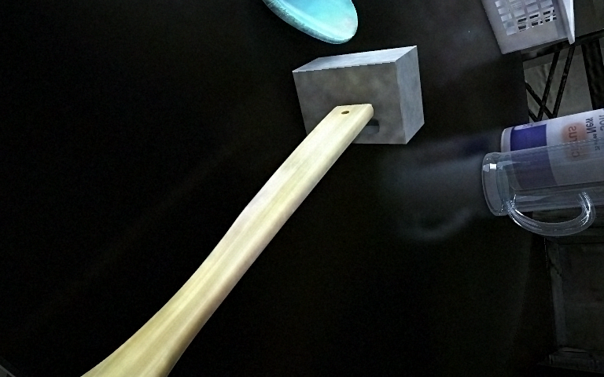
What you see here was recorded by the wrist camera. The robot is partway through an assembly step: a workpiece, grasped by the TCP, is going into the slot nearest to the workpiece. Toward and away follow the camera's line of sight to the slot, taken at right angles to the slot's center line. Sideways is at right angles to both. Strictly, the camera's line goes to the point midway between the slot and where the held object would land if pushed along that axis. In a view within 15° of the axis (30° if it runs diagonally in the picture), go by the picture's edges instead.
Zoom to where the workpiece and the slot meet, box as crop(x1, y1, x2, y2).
crop(260, 40, 410, 190)
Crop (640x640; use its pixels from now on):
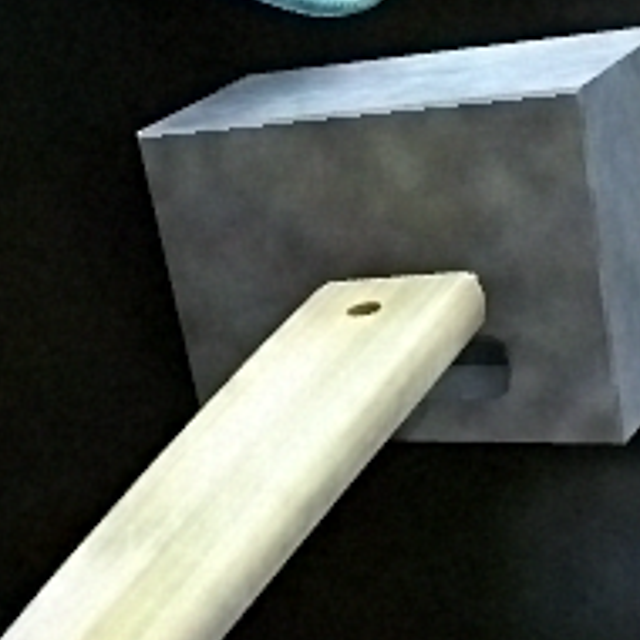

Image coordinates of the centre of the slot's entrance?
(428, 367)

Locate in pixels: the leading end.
(404, 299)

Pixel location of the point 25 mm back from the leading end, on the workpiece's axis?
(337, 379)

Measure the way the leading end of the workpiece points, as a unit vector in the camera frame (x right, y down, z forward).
[0.46, -0.57, 0.68]

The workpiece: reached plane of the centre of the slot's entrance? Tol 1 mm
no

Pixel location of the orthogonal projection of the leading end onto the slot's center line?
(403, 389)

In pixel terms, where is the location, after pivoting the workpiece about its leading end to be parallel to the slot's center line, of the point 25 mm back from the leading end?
(324, 361)

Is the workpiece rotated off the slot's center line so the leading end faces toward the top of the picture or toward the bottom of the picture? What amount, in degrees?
7° up

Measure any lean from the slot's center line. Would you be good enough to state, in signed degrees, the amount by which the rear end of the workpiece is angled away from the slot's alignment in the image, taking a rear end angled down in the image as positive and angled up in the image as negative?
+7°

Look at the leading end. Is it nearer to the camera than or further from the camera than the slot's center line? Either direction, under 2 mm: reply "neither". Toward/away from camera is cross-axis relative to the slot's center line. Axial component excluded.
nearer

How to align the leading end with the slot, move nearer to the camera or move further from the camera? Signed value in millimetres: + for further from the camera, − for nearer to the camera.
10

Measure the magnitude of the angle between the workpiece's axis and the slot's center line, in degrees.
7
